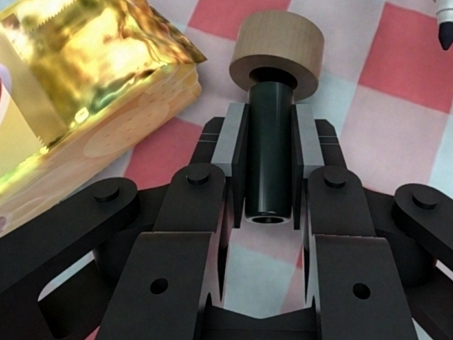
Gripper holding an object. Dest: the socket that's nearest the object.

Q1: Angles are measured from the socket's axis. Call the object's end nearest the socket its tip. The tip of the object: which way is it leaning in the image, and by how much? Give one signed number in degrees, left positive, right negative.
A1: 8.8°
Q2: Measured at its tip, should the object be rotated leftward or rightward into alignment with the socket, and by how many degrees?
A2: Rightward, 8.8°
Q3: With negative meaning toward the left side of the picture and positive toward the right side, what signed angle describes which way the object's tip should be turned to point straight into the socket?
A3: +8.8°
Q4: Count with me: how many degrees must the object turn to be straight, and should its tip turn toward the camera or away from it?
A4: 4.8 degrees, toward the camera.
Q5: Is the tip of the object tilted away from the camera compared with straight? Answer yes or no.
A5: yes
